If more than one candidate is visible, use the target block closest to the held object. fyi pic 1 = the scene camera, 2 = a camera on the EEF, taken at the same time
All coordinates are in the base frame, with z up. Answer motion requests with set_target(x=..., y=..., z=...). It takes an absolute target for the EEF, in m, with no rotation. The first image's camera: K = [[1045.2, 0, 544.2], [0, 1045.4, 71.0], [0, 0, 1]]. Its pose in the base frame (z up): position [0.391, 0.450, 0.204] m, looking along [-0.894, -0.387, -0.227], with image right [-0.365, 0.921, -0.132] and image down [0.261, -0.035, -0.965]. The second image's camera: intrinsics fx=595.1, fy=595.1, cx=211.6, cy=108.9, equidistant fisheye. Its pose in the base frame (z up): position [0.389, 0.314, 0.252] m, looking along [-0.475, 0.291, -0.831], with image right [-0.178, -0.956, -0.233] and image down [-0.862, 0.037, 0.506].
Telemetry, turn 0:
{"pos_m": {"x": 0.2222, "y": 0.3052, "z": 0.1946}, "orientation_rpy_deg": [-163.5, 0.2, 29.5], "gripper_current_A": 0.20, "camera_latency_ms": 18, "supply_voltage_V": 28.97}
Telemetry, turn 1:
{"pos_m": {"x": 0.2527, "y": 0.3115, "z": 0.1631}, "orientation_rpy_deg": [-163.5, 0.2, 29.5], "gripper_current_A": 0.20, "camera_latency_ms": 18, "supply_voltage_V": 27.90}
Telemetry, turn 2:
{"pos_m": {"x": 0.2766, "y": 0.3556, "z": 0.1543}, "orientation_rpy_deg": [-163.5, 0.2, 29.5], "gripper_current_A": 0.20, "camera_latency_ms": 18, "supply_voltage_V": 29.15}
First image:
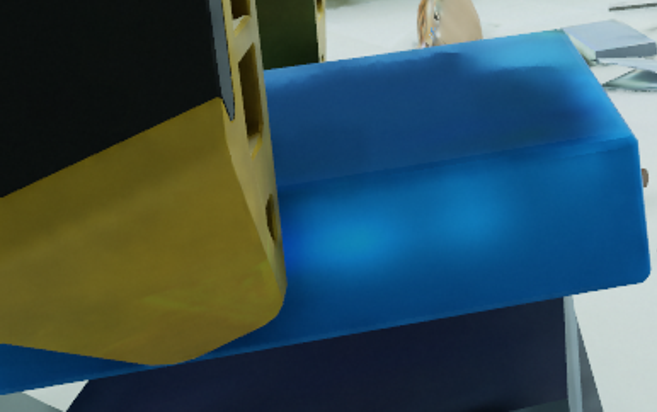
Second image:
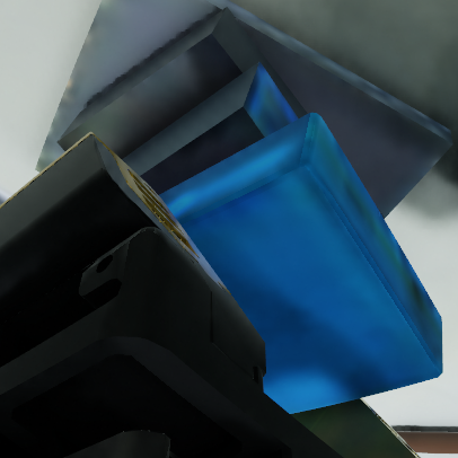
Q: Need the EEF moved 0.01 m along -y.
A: set_target(x=0.2766, y=0.3456, z=0.1543)

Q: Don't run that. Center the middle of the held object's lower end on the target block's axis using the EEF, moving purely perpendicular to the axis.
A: set_target(x=0.2743, y=0.3628, z=0.1543)
